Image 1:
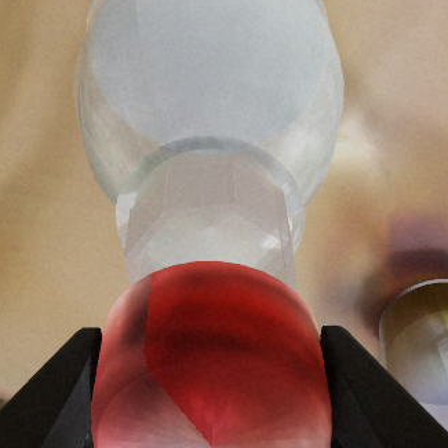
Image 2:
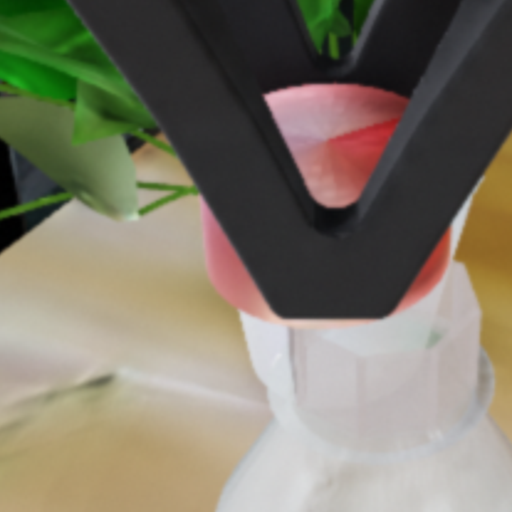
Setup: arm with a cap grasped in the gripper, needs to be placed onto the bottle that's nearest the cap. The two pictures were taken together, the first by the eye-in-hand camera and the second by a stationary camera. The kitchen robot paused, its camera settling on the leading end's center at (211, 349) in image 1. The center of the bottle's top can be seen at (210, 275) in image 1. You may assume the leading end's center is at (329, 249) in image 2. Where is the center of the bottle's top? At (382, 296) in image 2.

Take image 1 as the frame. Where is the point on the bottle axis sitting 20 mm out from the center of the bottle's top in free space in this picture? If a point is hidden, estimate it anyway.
(212, 373)
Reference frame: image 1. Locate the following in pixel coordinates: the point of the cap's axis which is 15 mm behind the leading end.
(212, 432)
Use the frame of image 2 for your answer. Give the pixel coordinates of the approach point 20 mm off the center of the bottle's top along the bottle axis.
(383, 175)
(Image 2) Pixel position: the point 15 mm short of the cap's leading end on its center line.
(327, 155)
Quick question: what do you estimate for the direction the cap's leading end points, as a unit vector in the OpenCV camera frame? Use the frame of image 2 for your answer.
[-0.03, 0.86, 0.51]
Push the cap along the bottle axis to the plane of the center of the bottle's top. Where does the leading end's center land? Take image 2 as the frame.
(330, 297)
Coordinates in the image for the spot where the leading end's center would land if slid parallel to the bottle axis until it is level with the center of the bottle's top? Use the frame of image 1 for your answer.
(210, 311)
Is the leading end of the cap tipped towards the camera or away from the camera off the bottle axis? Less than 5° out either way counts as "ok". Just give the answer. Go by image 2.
ok
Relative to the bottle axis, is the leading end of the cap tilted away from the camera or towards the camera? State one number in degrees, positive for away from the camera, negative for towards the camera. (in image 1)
0
